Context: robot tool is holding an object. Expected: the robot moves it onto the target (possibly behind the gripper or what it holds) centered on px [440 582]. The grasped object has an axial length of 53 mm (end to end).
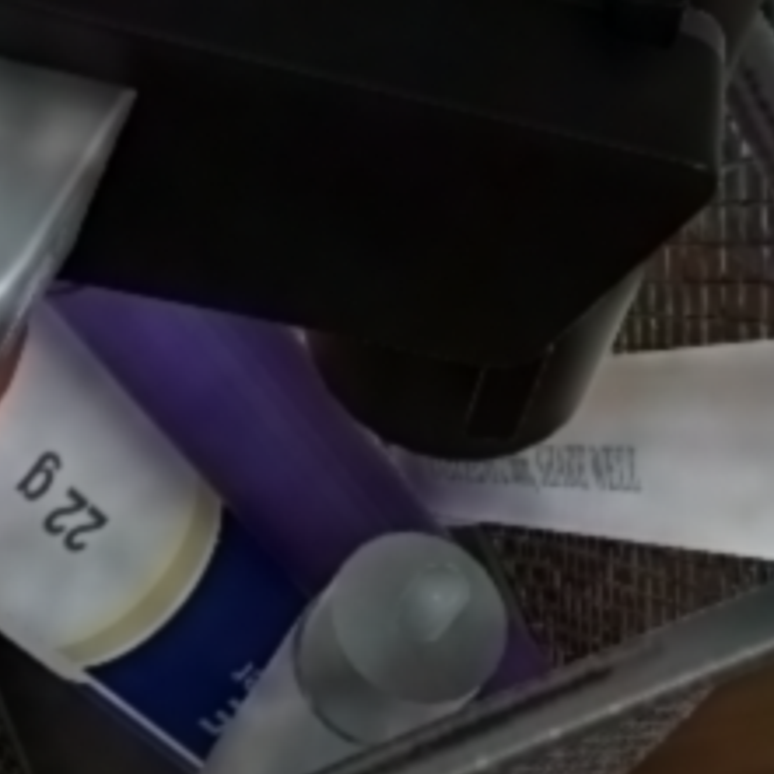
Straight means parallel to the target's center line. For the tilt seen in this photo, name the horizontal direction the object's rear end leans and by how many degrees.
Right, 11°
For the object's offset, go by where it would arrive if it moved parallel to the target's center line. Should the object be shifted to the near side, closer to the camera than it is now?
Yes
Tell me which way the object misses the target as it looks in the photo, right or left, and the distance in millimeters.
Right, 1.5 millimeters
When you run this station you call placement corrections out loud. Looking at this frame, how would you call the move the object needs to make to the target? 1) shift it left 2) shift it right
1
